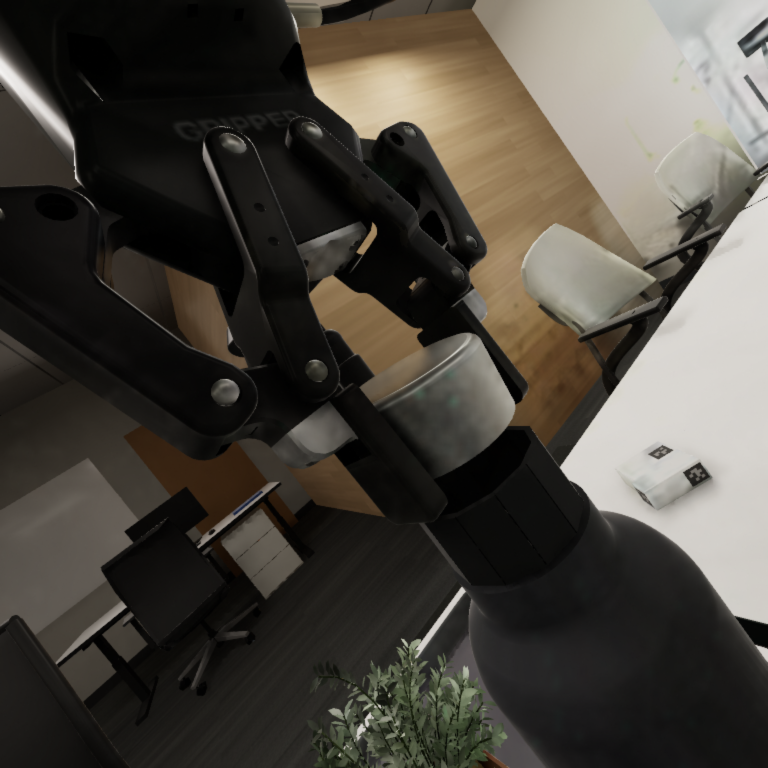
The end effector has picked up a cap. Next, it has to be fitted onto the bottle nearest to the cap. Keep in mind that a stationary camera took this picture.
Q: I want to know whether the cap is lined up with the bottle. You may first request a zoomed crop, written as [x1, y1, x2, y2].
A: [340, 290, 640, 590]
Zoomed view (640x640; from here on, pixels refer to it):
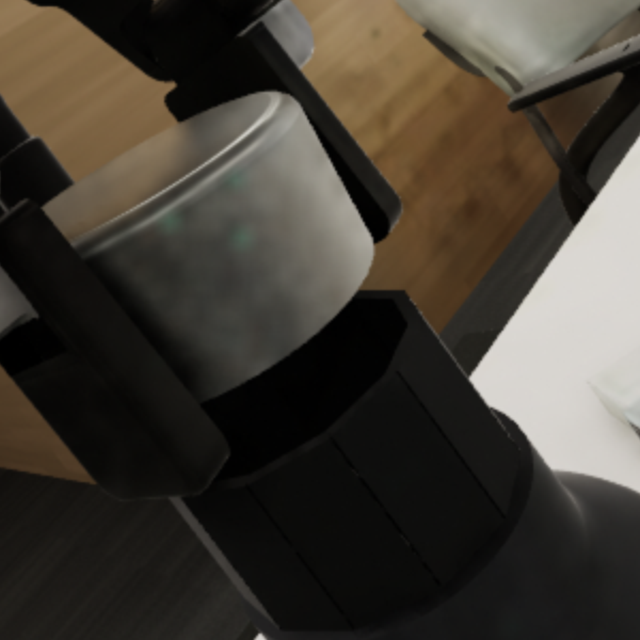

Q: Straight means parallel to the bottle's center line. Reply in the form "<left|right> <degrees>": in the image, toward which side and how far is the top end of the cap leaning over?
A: right 6

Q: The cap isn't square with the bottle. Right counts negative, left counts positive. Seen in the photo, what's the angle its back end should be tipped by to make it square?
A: 6°

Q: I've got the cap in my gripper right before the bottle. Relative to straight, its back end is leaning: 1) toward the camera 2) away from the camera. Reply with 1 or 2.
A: 1

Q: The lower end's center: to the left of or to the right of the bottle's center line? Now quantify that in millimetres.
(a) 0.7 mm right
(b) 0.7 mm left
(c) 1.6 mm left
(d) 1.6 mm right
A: c

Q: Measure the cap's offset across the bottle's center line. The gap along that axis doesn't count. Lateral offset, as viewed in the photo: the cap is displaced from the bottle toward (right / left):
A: Left

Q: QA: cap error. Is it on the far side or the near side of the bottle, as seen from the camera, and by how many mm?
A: Far side, 5.5 mm

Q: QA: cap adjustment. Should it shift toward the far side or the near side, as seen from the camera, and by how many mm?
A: Near side, 5.5 mm

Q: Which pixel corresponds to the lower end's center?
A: [211, 313]

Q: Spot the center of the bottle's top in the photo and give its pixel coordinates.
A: [278, 383]

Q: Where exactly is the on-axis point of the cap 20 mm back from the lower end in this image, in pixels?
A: [144, 198]

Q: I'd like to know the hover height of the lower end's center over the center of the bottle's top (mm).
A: 12.3 mm

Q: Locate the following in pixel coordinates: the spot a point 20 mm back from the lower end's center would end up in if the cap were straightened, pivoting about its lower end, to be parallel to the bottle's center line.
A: [130, 204]

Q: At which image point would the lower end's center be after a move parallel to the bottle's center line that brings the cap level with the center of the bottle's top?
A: [260, 378]
